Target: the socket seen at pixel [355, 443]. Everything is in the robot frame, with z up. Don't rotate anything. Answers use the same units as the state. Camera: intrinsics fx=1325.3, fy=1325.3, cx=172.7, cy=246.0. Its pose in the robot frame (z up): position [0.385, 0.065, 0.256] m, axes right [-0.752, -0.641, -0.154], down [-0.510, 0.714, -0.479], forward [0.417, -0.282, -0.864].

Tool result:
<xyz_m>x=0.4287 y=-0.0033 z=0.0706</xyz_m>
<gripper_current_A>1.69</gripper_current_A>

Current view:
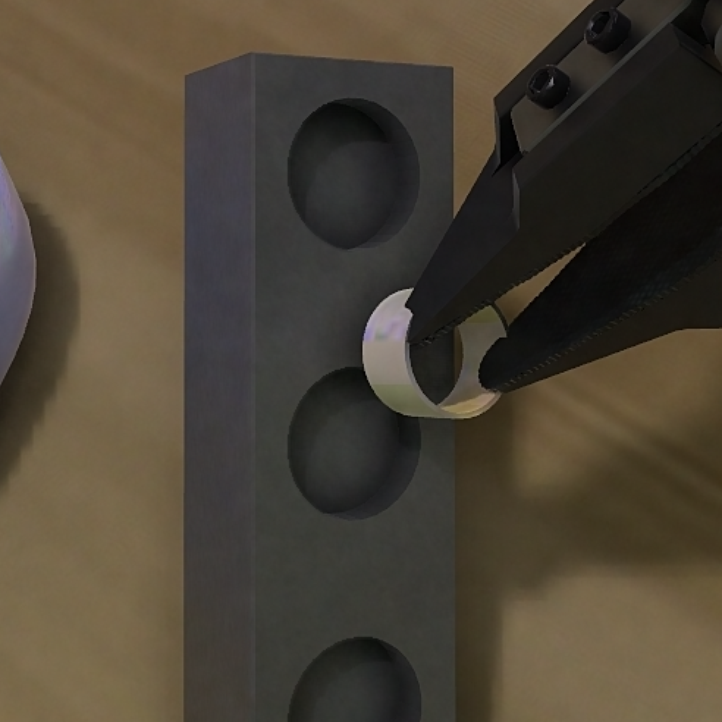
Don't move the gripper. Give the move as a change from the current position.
x=0.0000 y=0.0000 z=0.0000
